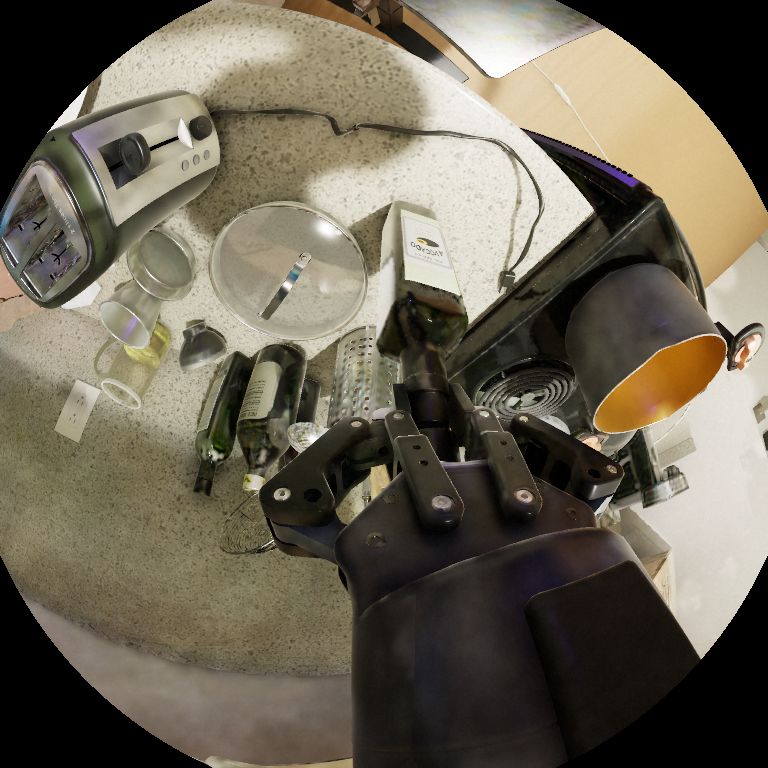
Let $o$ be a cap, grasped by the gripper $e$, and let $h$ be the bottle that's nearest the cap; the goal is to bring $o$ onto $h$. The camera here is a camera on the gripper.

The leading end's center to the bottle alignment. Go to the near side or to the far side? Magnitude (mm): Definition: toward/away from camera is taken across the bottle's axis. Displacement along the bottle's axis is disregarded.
Far side, 0.2 mm
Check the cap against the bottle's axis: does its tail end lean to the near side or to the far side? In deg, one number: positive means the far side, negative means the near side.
-1
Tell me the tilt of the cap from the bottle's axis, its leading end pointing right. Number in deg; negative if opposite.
-3
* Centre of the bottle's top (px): (428, 430)
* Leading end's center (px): (429, 439)
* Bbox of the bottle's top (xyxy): [406, 420, 449, 439]
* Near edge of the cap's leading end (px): (429, 427)
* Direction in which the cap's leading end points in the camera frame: [-0.02, -0.80, 0.60]
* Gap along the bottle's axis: 5.7 mm
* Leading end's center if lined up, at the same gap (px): (428, 440)
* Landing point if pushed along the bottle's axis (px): (429, 430)
